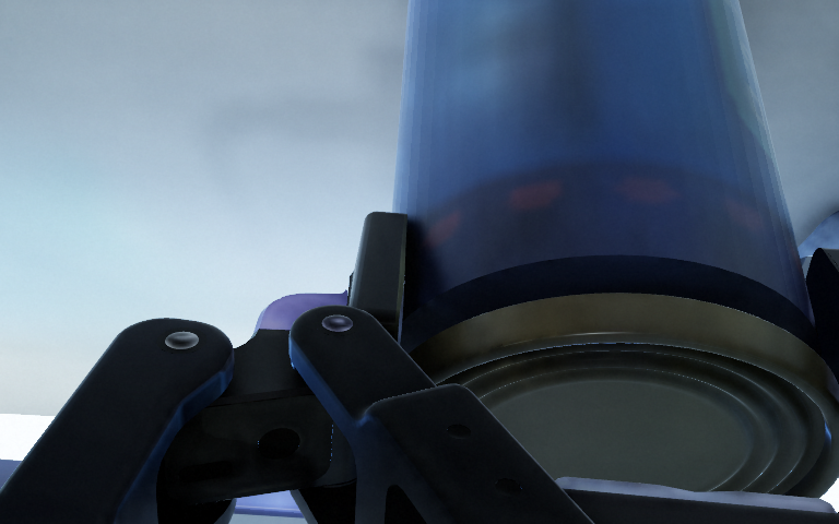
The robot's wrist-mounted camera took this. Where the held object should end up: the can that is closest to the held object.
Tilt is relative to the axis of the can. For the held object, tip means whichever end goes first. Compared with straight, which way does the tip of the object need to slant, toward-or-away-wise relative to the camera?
Toward the camera
